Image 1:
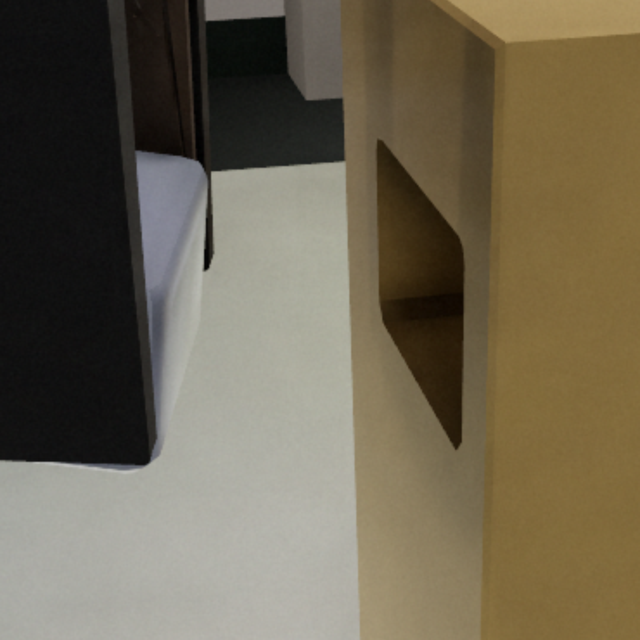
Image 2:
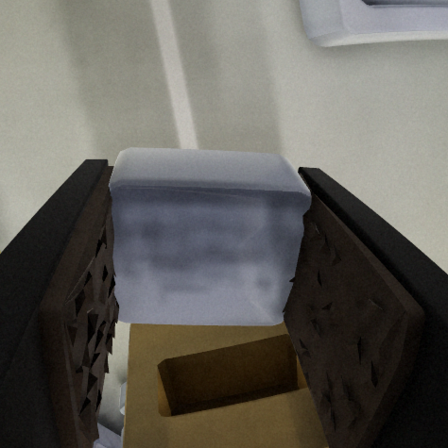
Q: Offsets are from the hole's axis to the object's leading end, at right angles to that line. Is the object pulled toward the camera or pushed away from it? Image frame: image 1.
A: pulled
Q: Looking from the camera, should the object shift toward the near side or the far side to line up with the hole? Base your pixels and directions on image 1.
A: Far side
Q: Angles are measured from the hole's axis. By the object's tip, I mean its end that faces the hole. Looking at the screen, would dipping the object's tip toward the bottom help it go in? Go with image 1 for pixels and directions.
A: No
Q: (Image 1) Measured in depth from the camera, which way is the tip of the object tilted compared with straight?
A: Toward the camera
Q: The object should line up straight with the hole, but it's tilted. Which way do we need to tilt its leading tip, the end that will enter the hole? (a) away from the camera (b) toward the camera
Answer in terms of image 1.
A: a
